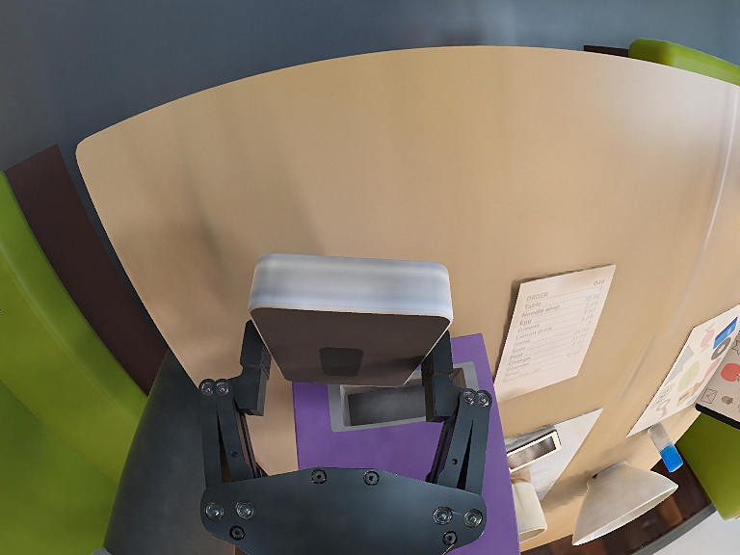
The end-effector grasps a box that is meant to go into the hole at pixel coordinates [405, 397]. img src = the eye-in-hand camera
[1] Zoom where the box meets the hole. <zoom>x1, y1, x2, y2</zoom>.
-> <zoom>230, 180, 590, 540</zoom>
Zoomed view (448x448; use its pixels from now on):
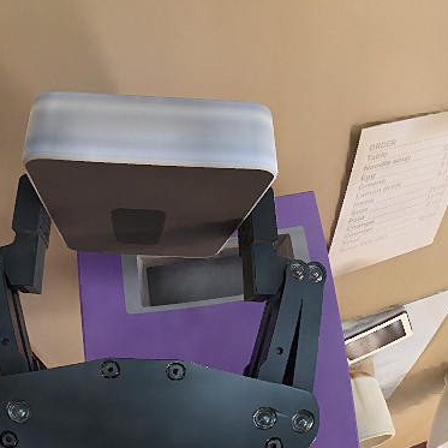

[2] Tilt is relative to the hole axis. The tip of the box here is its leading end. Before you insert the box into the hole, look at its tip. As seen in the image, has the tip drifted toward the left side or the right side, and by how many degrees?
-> The left side, 8 degrees

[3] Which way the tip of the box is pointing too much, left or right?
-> It points too much to the left.

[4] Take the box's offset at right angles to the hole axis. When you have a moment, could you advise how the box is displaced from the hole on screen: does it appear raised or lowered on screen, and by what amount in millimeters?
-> Raised, 14.4 mm

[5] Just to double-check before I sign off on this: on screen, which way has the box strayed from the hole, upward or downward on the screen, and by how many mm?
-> Upward, 14.4 mm

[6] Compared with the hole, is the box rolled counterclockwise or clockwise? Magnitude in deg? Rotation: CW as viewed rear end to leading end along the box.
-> 7 degrees clockwise

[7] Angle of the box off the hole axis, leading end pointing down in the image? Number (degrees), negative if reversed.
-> 3

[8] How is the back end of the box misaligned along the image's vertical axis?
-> Tilted up
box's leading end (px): x=142, y=234
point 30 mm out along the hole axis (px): x=221, y=258
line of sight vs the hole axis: 8 degrees

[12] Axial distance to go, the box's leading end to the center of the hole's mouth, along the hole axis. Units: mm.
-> Can't tell exactly when looking along the axis: roughly 0 to 18 mm. A side view would help.
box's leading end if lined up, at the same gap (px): x=218, y=269
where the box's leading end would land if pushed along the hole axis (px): x=144, y=237
